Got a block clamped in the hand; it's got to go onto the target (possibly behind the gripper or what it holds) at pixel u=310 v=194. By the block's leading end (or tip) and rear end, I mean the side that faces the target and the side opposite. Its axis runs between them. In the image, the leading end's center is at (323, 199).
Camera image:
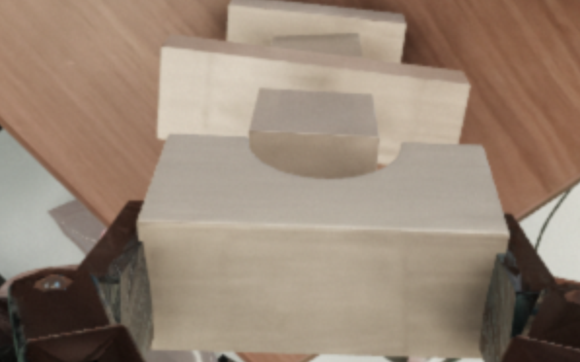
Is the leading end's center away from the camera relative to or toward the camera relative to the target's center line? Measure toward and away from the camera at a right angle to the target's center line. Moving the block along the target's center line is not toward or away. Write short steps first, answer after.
Leading end at (323, 199), target at (310, 194)
Gap along the axis ≈ 18.3 mm
Pushed straight on, it lands at (324, 162)
Its miss has a component of 32.2 px toward the camera
Scale that way ≈ 4.04 px/mm
Offset = 32.2 / 4.04 = 8.0 mm
Answer: toward
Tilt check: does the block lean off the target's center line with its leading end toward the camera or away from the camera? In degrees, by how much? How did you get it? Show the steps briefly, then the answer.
Leading end at (323, 199)
20 mm back along its center line: (321, 263)
If it were straight, that would be at (322, 249)
The difference has a component of 15.0 px away from the camera
At about 4.84 px/mm, that's 15.0 / 4.84 = 3.1 mm
Its rear end leans asin(3.1 / 20) = 9° that way, so its leading end points toward the camera
Answer: toward, 9°
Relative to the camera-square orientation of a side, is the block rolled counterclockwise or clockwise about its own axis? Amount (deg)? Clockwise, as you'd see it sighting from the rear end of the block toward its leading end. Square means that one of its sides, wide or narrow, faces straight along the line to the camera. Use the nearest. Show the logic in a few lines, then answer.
Across its leading end, its midline runs from (171, 194) to (474, 204)
Square to the camera, that would run from (171, 195) to (474, 203)
So it's rolled about 1° clockwise
Answer: clockwise, 1°
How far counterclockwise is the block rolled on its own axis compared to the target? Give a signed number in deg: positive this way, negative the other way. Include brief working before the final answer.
Across its leading end, its midline runs from (171, 194) to (474, 204)
Matched to the target, that would run from (171, 192) to (473, 206)
So it's rolled about 1° counterclockwise
Answer: 1
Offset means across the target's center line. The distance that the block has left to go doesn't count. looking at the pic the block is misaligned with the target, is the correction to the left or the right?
to the left
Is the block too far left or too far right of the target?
right
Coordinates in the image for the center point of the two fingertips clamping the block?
(322, 246)
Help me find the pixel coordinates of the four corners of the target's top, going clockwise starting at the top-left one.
(246, 129), (380, 136), (370, 255), (244, 250)
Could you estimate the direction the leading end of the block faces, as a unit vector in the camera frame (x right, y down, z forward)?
[0.00, -0.53, 0.85]
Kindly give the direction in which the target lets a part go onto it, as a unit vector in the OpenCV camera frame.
[-0.01, -0.39, 0.92]
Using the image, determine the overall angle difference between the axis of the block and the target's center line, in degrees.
9°
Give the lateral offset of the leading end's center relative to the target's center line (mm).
8.4 mm
